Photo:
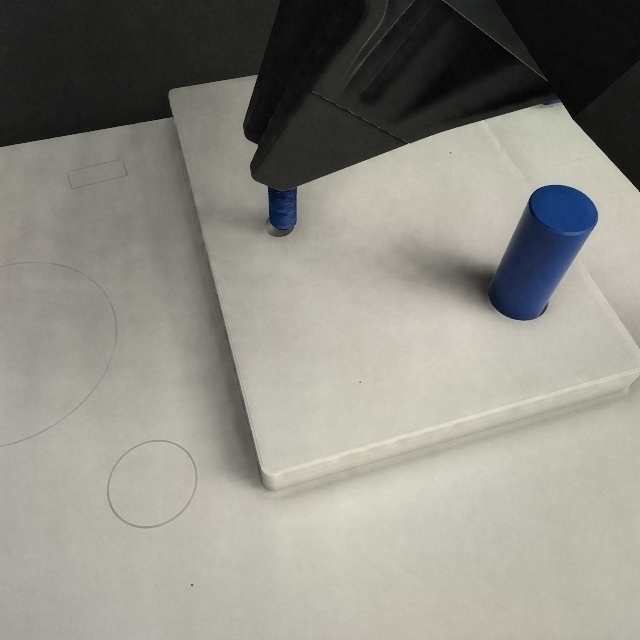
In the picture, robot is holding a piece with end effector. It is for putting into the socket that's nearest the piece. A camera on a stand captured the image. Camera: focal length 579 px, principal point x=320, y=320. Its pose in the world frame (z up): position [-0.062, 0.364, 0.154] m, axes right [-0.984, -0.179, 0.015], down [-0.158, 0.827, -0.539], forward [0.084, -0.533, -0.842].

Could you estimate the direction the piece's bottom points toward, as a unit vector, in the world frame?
[0.02, 0.02, -1.00]
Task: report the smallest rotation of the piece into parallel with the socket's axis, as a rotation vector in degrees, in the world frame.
[-1, 1, 0]
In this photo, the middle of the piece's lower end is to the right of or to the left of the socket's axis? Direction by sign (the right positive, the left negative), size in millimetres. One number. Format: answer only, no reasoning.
+1.3
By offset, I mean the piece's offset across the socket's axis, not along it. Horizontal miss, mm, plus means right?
1.3 mm
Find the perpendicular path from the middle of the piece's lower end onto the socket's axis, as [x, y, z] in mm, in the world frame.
[1.6, -0.8, 0.0]
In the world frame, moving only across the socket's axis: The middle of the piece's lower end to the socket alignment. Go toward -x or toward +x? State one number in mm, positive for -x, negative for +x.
-1.6
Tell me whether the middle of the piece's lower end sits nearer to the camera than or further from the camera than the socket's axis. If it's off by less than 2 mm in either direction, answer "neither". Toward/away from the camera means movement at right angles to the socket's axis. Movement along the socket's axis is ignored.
neither
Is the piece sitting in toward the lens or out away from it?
in
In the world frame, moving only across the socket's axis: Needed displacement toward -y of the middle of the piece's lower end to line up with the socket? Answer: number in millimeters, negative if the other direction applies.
+0.8
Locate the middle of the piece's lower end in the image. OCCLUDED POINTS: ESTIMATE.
x=283, y=220
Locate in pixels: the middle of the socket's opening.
x=279, y=225
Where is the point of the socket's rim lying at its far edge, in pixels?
x=278, y=214
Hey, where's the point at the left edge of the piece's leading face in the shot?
x=269, y=221
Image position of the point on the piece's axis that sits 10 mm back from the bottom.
x=282, y=196
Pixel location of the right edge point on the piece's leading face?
x=296, y=220
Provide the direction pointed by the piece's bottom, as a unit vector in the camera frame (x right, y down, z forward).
[-0.04, 0.56, 0.83]
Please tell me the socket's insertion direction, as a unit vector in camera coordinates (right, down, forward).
[-0.01, 0.54, 0.84]
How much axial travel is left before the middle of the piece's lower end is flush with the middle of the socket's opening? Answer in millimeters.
3.1 mm
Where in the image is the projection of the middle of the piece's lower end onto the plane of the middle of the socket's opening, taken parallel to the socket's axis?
x=283, y=227
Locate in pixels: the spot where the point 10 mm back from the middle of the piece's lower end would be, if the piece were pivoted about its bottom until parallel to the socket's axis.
x=281, y=196
